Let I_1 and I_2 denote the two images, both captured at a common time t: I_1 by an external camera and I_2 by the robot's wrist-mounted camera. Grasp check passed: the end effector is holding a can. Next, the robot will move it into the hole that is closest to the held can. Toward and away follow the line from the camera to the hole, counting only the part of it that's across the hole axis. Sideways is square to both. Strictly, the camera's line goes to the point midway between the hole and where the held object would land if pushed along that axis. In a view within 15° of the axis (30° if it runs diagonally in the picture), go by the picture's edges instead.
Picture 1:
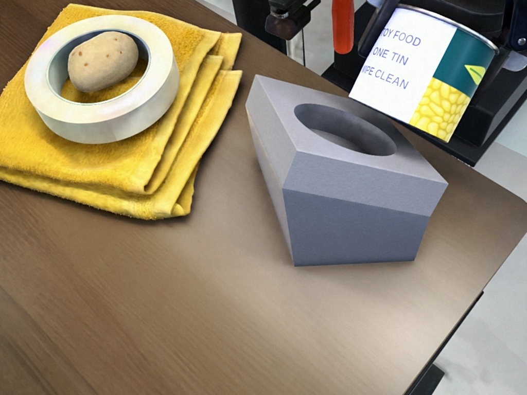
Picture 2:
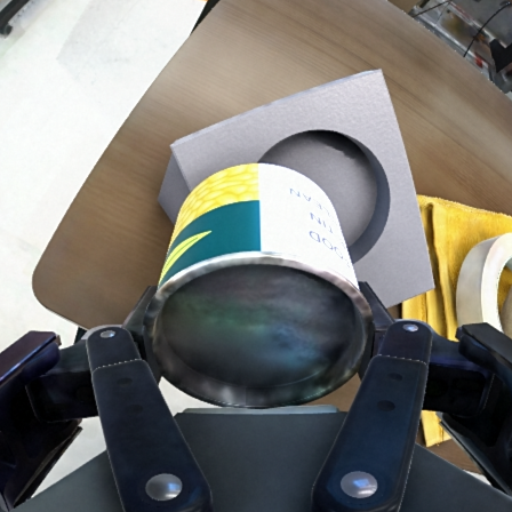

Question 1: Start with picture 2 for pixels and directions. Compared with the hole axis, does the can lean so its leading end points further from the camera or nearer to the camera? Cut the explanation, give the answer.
nearer
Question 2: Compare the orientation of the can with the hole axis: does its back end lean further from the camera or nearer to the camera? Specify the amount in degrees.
further, 11 degrees
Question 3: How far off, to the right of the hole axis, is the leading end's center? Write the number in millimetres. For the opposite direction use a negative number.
-28.1
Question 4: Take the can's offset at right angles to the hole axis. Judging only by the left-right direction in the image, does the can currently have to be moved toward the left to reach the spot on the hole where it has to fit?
No
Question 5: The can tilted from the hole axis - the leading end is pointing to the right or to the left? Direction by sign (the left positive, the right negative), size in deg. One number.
-11
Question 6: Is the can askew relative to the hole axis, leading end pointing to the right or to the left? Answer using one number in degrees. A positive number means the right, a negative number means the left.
11
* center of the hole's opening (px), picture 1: [345, 128]
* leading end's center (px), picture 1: [396, 120]
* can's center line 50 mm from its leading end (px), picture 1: [437, 39]
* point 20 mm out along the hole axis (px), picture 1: [359, 96]
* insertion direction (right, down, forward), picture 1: [-0.32, 0.83, 0.46]
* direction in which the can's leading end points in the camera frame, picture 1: [-0.41, 0.89, 0.22]
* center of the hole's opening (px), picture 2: [319, 206]
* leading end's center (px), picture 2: [257, 238]
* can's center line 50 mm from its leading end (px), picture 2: [258, 334]
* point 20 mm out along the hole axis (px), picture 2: [331, 219]
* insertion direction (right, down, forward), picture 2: [-0.08, -0.41, 0.91]
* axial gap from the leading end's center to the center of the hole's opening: 12.7 mm
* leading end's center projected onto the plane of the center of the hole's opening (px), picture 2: [254, 228]
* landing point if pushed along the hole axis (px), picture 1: [387, 139]
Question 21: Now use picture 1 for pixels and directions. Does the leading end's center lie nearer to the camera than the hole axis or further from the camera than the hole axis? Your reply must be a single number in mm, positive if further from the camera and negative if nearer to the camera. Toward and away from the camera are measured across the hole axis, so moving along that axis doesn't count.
13.4
